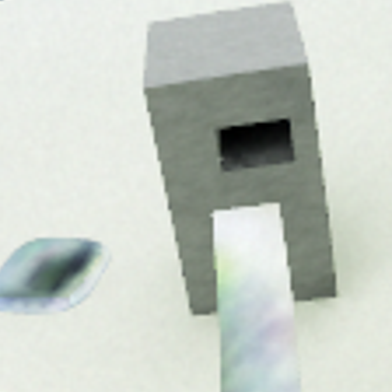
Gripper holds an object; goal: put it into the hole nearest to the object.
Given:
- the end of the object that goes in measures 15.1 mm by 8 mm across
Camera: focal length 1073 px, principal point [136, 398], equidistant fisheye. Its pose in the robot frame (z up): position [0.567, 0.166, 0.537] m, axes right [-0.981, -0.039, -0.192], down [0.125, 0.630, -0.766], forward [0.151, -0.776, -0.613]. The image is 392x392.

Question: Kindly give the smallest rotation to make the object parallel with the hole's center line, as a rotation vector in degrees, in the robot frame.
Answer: [6, 0, 0]

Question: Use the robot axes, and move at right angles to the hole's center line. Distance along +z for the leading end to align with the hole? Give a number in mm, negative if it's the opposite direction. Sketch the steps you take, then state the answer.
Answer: Move right ≈ 4.1 mm, along [-1.00, 0.00, -0.04]
Move to the far side ≈ 5.7 mm, along [0.04, 0.00, -1.00]
z: 4.1 × -0.04 + 5.7 × -1.0 = -5.9 mm
=> -5.9

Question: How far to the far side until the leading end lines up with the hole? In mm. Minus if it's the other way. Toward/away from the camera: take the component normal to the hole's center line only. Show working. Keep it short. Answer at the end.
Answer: Leading end at [247, 221], hole at [255, 145]
Gap along the axis ≈ 51.4 mm
Pushed straight in, it lands at [238, 128]
Its miss has a component of 18.9 px to the near side
Scale that way ≈ 3.31 px/mm
Offset = 18.9 / 3.31 = 5.7 mm
=> 5.7

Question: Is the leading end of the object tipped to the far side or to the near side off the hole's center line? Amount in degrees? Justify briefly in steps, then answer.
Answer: If it were straight, the object would be seen about 30° from end-on
It's seen about 35° from end-on
Its tail end leans 35 - 30 = 5° to the far side, so its leading end points to the near side
=> 5° to the near side

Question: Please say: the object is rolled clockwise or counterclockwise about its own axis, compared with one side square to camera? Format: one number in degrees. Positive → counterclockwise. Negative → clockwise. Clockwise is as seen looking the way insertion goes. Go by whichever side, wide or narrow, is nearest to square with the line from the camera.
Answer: 2

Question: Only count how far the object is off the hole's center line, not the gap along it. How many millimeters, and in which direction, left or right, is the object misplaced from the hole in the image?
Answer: 4.1 mm, left

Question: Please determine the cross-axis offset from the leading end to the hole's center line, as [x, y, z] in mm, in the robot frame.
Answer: [-3.9, 0.0, -5.9]

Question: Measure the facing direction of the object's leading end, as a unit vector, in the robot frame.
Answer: [0.00, -1.00, 0.10]

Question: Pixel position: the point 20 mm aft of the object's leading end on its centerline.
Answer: [253, 275]

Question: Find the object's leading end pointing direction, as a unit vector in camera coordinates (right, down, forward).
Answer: [0.02, -0.70, 0.71]

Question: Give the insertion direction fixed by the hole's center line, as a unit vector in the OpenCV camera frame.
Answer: [0.04, -0.63, 0.78]

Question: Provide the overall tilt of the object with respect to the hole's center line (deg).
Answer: 6

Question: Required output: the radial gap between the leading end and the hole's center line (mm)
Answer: 7.0
